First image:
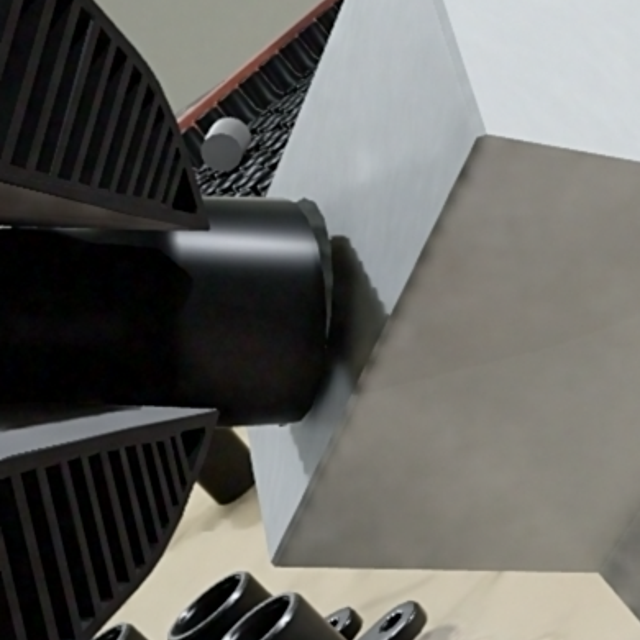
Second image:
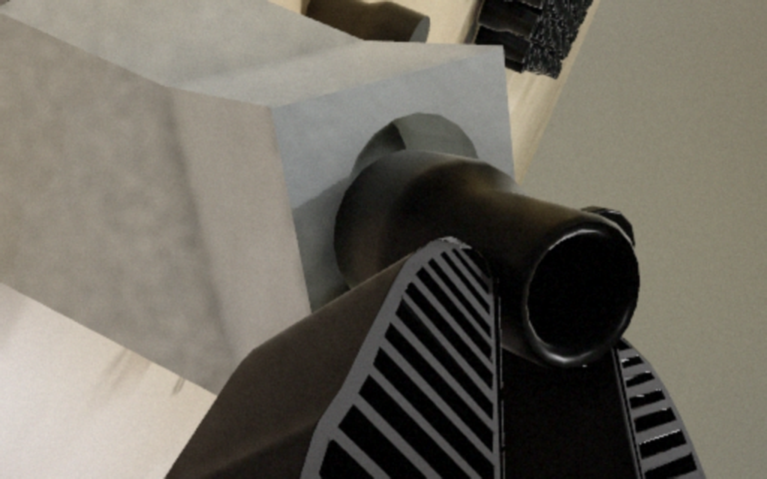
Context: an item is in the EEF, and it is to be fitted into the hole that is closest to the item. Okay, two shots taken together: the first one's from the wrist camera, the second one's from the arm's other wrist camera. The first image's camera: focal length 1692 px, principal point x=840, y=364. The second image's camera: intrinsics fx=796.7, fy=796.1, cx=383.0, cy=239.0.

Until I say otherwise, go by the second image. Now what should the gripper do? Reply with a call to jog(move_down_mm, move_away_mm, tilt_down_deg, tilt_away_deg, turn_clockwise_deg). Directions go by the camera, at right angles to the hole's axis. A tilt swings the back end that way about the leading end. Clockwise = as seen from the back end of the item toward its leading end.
jog(-5.5, 1.3, 0, 7, 0)
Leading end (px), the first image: x=286, y=311
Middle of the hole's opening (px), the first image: x=292, y=312
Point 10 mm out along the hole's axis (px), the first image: x=206, y=303
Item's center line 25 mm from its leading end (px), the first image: x=55, y=316
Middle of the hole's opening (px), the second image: x=417, y=198
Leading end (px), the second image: x=409, y=231
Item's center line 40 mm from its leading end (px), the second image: x=576, y=293
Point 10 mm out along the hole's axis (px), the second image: x=456, y=210
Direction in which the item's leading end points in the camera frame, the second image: [-0.45, -0.18, 0.87]
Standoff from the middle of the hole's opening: 2 mm
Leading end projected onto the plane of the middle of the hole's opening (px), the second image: x=400, y=228
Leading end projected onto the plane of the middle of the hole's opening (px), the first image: x=307, y=313
